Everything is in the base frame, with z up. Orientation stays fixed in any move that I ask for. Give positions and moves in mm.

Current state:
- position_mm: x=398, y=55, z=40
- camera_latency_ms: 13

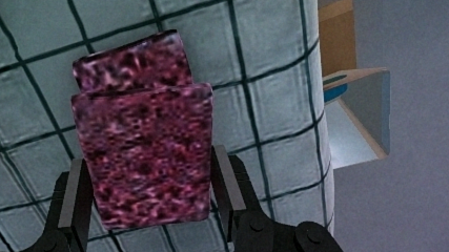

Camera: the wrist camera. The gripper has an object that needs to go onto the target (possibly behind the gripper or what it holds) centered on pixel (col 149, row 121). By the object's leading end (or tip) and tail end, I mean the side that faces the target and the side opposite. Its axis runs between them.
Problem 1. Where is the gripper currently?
x=398, y=55, z=40

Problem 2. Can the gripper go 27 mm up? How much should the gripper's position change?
x=0, y=0, z=27

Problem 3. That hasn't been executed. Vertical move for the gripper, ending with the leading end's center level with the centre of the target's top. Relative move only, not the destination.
x=0, y=0, z=-28
